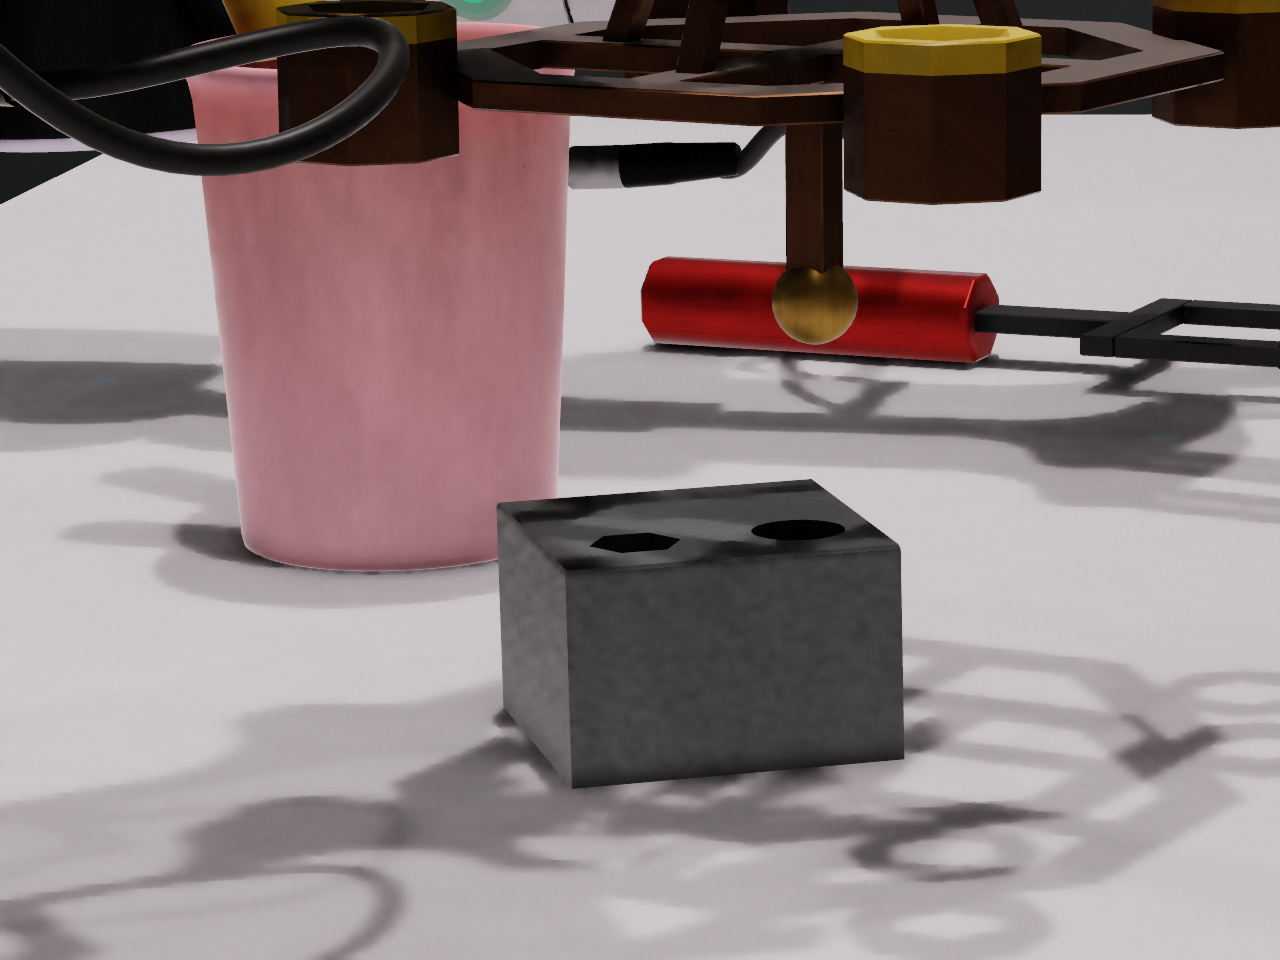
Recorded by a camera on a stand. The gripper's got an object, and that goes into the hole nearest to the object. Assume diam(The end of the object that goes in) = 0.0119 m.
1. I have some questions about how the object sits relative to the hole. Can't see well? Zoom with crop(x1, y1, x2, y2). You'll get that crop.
crop(490, 0, 1170, 680)
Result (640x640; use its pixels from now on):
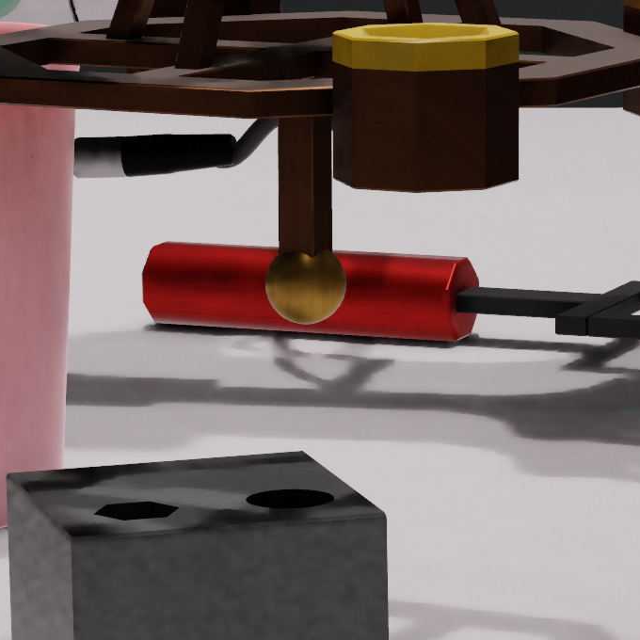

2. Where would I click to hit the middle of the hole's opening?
(290,498)

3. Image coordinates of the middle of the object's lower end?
(306,323)

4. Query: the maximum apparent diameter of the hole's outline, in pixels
88 px

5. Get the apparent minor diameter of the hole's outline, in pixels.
19 px

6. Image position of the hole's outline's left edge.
(245,499)

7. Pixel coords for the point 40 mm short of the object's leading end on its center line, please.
(304,53)

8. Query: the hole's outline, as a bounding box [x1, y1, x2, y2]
[246, 489, 333, 508]

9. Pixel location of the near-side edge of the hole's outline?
(290,508)

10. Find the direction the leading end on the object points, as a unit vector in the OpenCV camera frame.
[0.01, 0.98, 0.19]

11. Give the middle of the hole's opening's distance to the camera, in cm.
68.4 cm

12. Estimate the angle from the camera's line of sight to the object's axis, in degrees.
81°

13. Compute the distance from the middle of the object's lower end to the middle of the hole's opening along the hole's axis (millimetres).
26.9 mm

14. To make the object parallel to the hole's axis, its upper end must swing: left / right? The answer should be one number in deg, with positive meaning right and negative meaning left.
-1

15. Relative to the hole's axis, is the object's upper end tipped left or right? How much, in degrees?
right, 1°

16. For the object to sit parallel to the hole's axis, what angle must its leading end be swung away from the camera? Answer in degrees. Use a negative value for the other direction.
1

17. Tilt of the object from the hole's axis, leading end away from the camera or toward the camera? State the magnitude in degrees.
toward, 1°

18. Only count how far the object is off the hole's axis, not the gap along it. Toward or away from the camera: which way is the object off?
Toward the camera
